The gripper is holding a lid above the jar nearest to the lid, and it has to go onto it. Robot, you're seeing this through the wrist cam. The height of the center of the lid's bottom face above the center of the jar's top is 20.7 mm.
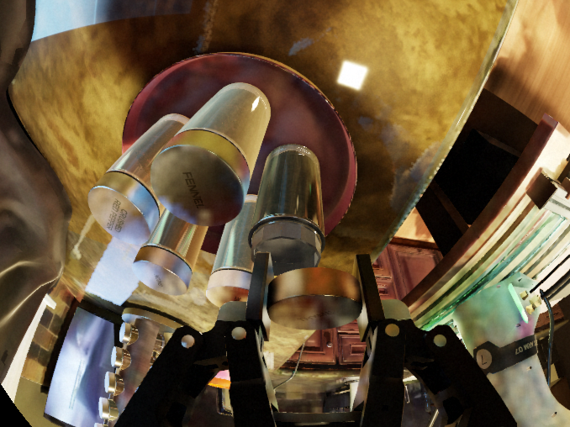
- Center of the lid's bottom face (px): [314, 291]
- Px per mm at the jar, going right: 1.9
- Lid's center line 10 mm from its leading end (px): [314, 310]
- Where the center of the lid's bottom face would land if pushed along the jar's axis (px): [313, 256]
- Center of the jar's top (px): [285, 259]
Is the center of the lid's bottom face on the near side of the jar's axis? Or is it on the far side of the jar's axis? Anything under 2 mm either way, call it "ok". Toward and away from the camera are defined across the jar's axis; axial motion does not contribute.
Near side
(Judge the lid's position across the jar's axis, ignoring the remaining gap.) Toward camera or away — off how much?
3.1 mm toward the camera.
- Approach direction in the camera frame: [-0.02, -0.62, 0.78]
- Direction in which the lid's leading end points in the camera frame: [-0.03, -0.65, 0.76]
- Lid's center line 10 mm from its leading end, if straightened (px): [314, 310]
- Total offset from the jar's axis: 14.9 mm
